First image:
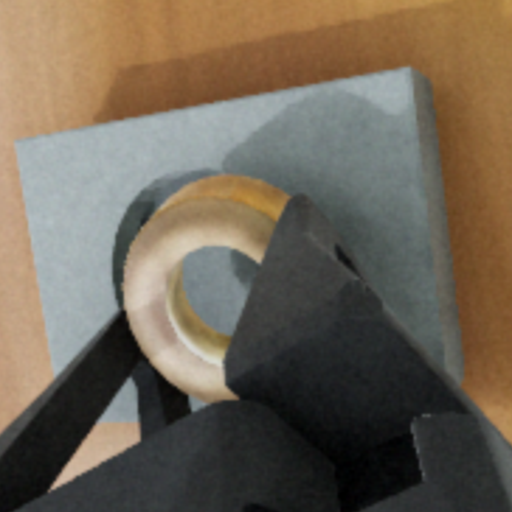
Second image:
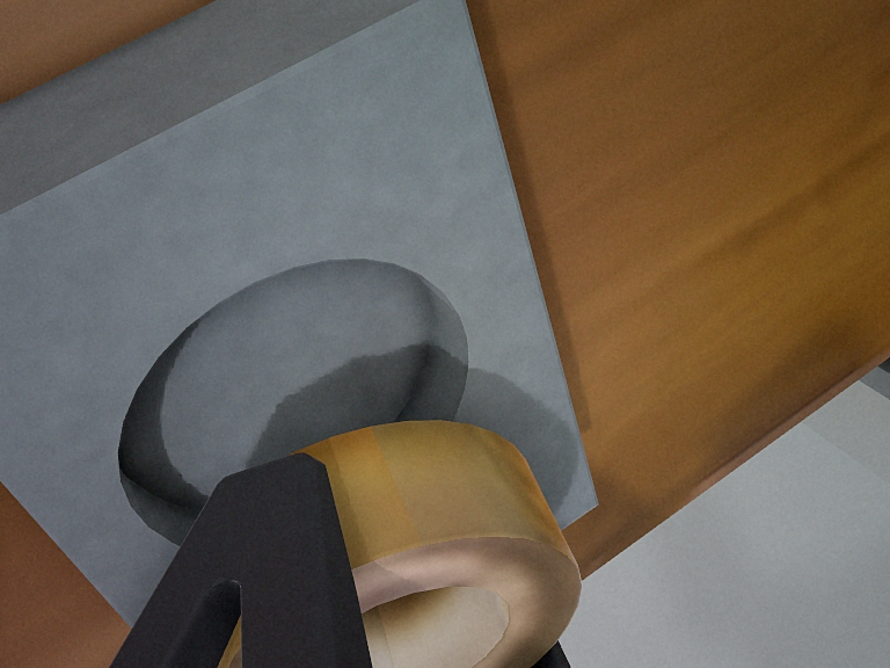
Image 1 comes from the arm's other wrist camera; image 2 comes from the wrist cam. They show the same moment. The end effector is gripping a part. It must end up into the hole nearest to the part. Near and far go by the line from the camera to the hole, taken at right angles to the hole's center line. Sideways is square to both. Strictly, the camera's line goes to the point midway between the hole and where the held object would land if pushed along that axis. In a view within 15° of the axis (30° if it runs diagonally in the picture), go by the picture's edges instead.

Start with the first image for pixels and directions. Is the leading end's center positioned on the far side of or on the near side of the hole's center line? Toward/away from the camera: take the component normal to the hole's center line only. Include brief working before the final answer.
The first image: leading end at [236, 281], hole at [197, 275]
The second image: leading end at [366, 532], hole at [308, 415]
Let g be the gap along the axis, d the offset away from the first image's camera, and s the offset downward in the first image
s ≈ 3.9 mm
In the first image it looks -7.5 mm out along the axis: 0.42 g + 0.91 d - 0.02 s = -7.5
In the second image it looks 17.1 mm out along the axis: 0.66 g - 0.75 d + 0.06 s = 17.1
Solving: g = 10.7 mm, d = -13.1 mm
Answer: near side

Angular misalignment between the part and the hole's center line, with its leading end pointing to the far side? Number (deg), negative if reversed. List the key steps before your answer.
Leading end at [236, 281]
10 mm back along its center line: [225, 298]
If it were straight, that would be at [218, 287]
The difference has a component of 2.7 px to the near side
At about 4.5 px/mm, that's 2.7 / 4.5 = 0.6 mm
Its rear end leans asin(0.6 / 10) = 3° that way, so its leading end points to the far side
Answer: 3
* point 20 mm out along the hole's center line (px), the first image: [159, 286]
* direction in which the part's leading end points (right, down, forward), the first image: [0.18, -0.37, 0.91]
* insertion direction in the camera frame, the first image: [0.32, -0.14, 0.93]
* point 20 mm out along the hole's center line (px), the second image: [374, 506]
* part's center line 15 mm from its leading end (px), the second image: [395, 629]
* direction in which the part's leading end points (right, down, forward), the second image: [-0.30, -0.65, 0.70]
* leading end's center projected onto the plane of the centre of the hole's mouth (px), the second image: [333, 485]
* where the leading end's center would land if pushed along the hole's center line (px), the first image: [252, 275]
